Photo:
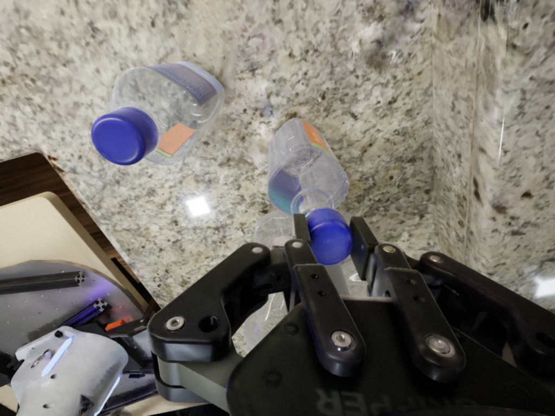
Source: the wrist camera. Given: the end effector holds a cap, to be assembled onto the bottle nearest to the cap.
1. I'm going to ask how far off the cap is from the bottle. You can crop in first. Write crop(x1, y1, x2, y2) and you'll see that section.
crop(280, 190, 380, 290)
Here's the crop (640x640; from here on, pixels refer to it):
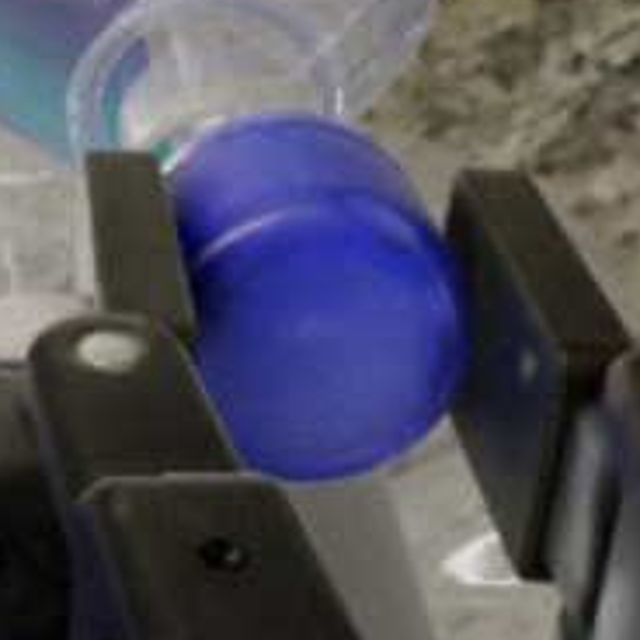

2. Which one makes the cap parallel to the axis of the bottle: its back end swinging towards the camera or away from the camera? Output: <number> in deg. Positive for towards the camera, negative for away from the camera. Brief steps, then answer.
If it were straight, the cap would be seen about 36° from end-on
It's seen about 24° from end-on
Its back end leans 36 - 24 = 12° towards the camera, so its leading end points away from the camera
Answer: -12

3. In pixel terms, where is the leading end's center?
[275, 252]

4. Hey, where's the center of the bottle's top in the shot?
[230, 199]

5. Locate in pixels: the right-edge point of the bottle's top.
[345, 169]

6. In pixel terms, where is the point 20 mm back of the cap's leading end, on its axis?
[307, 335]

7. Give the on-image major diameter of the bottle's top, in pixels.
235 px

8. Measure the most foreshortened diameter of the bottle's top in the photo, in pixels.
192 px

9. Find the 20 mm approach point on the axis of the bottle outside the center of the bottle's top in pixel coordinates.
[258, 309]

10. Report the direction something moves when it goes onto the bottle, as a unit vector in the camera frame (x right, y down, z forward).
[-0.02, -0.50, 0.86]

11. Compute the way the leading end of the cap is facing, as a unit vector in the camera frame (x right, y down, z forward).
[0.01, -0.30, 0.95]

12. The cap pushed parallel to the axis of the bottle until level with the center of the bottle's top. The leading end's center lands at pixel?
[258, 191]

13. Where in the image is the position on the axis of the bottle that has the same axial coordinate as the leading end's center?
[246, 261]
